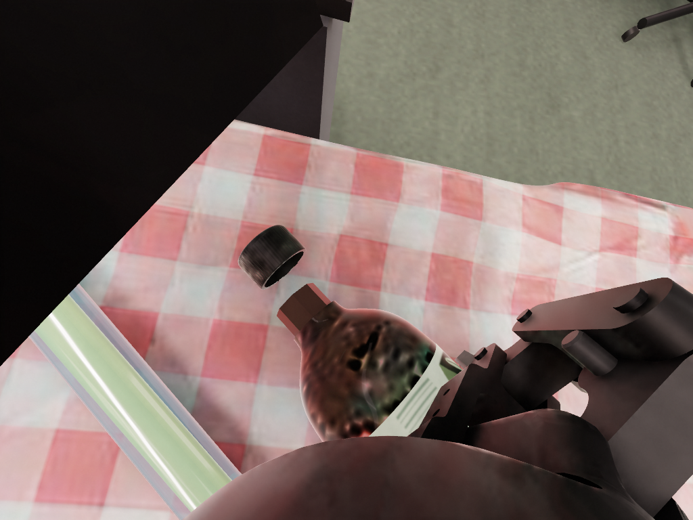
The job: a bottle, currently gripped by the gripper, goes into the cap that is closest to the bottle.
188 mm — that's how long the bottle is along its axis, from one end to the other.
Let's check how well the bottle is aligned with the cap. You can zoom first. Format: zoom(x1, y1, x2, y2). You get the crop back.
zoom(180, 190, 420, 430)
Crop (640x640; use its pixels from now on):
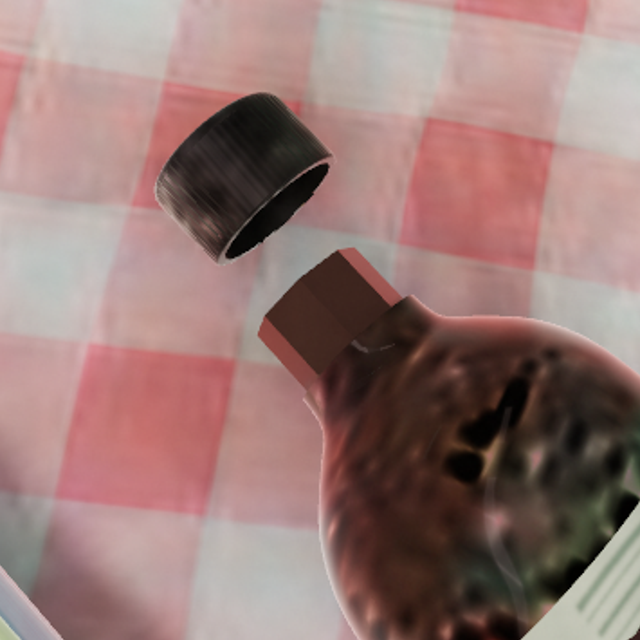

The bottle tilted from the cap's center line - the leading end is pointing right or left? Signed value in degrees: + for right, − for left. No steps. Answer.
0

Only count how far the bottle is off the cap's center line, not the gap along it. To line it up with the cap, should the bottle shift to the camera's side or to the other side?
the camera's side

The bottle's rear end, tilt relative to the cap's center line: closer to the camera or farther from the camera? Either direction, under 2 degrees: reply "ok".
closer

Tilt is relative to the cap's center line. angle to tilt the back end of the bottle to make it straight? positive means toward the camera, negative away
-6°

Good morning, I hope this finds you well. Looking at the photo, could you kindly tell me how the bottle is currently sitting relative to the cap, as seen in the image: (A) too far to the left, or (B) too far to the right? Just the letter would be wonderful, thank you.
A

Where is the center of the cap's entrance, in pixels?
(278, 211)

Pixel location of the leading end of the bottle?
(306, 290)

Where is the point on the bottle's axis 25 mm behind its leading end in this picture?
(400, 391)

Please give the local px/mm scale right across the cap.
5.6

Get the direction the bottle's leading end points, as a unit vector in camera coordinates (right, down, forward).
[-0.70, -0.69, 0.18]

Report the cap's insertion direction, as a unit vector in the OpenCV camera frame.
[-0.70, -0.71, 0.07]

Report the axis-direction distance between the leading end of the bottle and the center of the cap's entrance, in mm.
13.4

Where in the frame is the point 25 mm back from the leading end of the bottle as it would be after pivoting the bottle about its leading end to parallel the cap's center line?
(401, 390)

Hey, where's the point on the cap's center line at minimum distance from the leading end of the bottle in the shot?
(329, 264)

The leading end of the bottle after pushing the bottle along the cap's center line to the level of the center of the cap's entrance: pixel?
(256, 237)
